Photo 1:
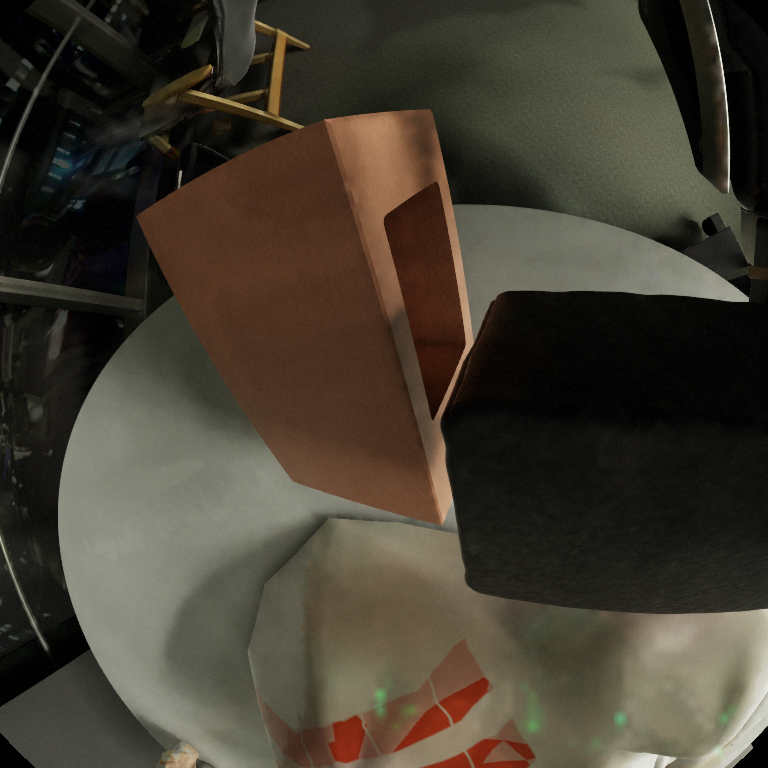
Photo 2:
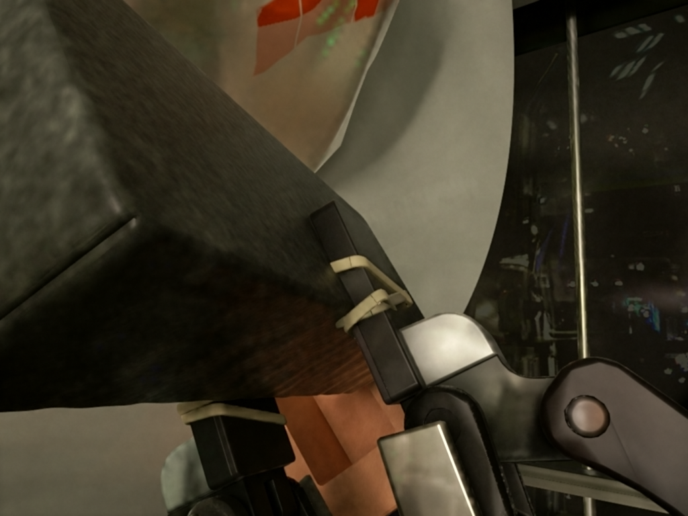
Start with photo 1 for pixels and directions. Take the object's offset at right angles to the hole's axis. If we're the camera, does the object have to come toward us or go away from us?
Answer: away from us

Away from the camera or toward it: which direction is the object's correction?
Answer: Away from the camera.

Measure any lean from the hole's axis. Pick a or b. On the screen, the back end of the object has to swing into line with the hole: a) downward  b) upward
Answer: a

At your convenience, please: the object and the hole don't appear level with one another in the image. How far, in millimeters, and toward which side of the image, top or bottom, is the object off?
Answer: Toward the bottom, 30.4 mm

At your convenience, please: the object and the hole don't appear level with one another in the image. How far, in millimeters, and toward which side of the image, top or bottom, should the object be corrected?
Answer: Toward the top, 30.4 mm
